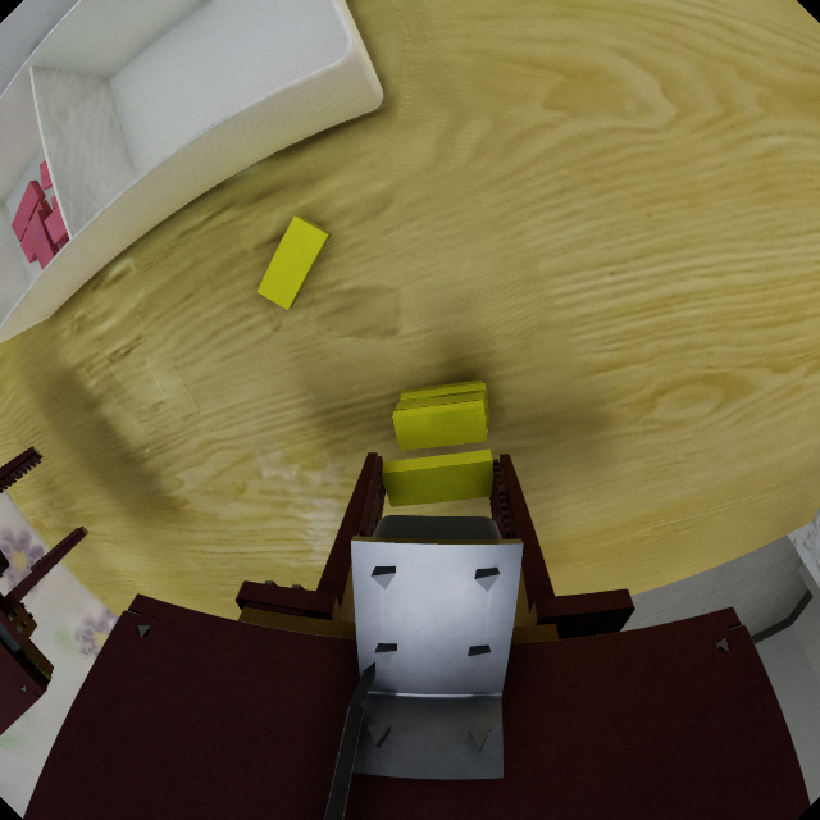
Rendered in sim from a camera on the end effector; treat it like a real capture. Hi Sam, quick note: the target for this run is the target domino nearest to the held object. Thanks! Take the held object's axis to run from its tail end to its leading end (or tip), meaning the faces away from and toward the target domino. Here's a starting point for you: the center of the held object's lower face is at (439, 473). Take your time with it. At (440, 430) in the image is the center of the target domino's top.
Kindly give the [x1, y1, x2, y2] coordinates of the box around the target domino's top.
[391, 406, 487, 451]
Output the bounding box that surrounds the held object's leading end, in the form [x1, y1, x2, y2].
[381, 448, 493, 495]
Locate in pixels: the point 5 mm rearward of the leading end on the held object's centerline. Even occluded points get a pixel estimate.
(438, 481)
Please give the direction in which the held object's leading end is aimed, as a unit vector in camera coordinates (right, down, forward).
[0.07, -0.53, 0.85]
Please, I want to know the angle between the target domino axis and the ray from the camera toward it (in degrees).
33 degrees
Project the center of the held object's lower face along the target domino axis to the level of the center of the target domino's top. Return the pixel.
(440, 430)
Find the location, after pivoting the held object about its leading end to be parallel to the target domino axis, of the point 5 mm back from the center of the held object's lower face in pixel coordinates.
(438, 481)
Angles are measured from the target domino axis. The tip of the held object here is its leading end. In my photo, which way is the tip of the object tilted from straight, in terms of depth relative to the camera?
Toward the camera
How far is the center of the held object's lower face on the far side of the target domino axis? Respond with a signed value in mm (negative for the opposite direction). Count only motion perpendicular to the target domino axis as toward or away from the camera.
0.4
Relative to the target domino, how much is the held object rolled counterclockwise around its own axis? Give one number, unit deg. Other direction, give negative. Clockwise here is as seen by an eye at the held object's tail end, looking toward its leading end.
1
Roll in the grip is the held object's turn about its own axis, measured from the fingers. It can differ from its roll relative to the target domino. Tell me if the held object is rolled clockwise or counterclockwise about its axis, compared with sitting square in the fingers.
Counterclockwise
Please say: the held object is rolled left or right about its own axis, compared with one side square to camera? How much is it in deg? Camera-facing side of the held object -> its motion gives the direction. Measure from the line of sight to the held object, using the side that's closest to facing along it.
Left, 10 degrees
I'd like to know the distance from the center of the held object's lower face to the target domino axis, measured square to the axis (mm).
0.5 mm
